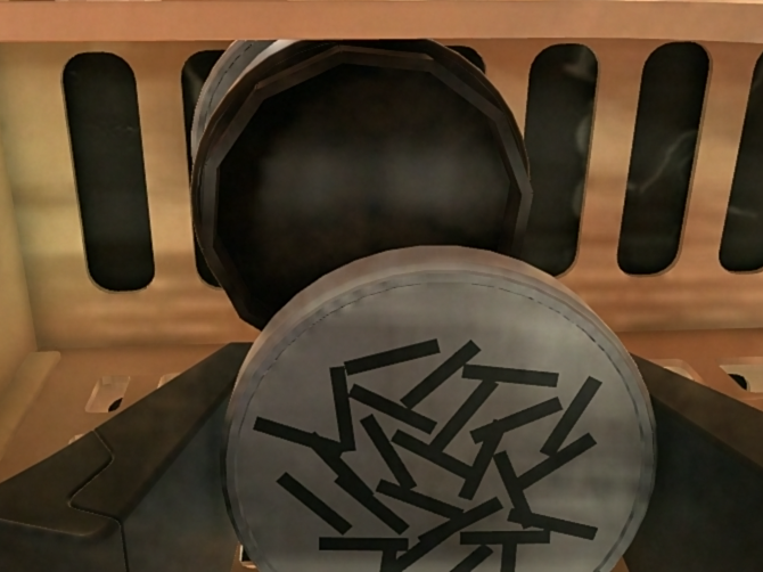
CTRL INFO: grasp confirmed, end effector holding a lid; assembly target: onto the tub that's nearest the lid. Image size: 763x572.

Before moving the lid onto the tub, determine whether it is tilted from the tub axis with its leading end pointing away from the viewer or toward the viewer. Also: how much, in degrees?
Away, 7°

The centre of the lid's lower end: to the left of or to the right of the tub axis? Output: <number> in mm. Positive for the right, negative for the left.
0.3

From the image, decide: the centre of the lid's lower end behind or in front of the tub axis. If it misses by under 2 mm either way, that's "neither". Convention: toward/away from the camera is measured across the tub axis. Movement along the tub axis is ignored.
Behind

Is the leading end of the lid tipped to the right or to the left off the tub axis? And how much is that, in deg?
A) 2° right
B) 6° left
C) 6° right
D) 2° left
A

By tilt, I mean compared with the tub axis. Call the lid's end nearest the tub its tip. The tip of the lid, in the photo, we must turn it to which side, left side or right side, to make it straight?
left
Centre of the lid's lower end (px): (430, 436)
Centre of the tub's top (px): (367, 221)
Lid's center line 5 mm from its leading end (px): (434, 458)
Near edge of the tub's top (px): (320, 56)
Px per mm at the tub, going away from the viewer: 7.5
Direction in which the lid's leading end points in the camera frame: [0.01, -0.26, 0.97]
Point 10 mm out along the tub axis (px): (375, 251)
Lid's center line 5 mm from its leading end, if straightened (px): (437, 462)
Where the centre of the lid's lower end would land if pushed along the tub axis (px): (412, 374)
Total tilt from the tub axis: 7°
